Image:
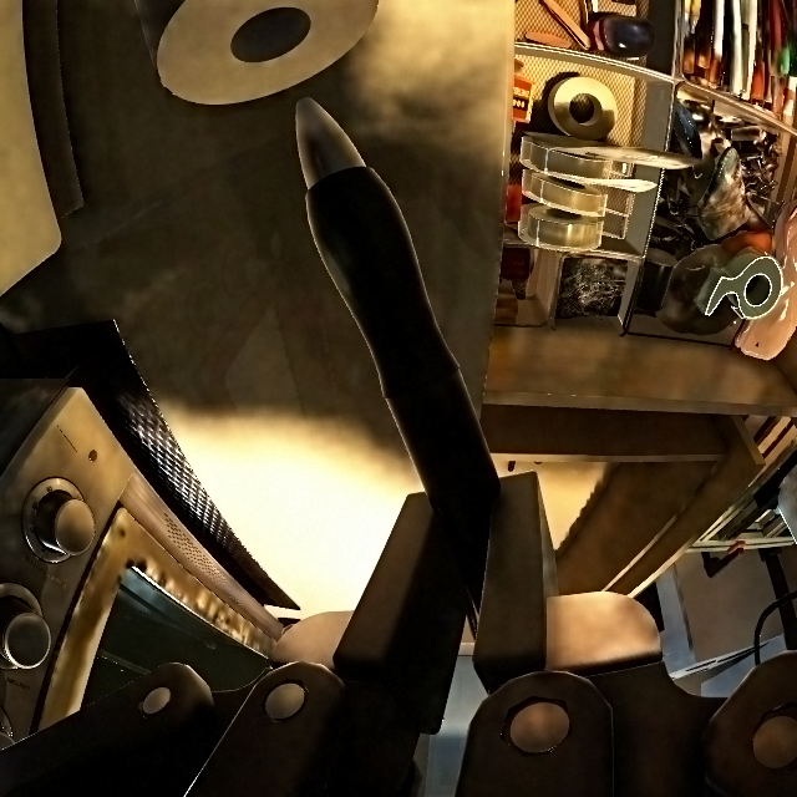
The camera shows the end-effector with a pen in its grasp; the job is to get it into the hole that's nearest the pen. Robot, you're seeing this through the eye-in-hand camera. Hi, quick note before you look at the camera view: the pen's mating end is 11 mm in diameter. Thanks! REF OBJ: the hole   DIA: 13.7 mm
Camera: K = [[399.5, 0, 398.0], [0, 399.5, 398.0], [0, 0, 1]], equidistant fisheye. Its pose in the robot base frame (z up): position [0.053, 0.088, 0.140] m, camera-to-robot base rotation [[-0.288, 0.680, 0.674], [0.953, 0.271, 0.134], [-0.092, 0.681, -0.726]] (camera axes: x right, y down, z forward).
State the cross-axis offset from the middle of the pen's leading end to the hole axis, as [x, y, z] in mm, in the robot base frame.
[-1.1, -0.1, 2.0]
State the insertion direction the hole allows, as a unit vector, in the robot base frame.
[-0.65, -0.66, -0.38]
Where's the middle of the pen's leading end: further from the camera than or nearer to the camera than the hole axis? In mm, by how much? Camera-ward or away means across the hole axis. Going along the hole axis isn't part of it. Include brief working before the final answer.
Leading end at (303, 100), hole at (271, 36)
Gap along the axis ≈ 14.4 mm
Pushed straight in, it lands at (274, 42)
Its miss has a component of 7.5 px further from the camera
Scale that way ≈ 3.38 px/mm
Offset = 7.5 / 3.38 = 2.2 mm
Answer: 2.2 mm further
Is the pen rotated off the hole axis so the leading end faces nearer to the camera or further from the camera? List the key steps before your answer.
If it were straight, the pen would be seen about 60° from end-on
It's seen about 57° from end-on
Its back end leans 60 - 57 = 3° nearer to the camera, so its leading end points further from the camera
Answer: further
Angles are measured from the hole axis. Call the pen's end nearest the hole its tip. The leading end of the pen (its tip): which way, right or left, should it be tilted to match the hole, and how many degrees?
Left, 2°
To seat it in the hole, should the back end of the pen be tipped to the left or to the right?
right
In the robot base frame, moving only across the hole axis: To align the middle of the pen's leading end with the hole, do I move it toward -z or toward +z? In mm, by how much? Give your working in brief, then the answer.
Move to the right ≈ 0.0 mm, along [-0.59, 0.75, -0.28]
Move further from the camera ≈ -2.2 mm, along [0.47, 0.04, -0.88]
z: 0.0 × -0.28 + -2.2 × -0.88 = 1.9 mm
Answer: 1.9 mm +z
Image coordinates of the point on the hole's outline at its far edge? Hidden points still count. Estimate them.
(281, 55)
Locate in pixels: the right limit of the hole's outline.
(310, 19)
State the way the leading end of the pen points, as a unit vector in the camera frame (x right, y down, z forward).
[-0.37, -0.91, -0.20]
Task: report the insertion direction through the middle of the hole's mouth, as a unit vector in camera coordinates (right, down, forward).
[-0.40, -0.88, -0.25]
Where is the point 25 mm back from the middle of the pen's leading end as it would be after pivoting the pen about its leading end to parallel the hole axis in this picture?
(366, 233)
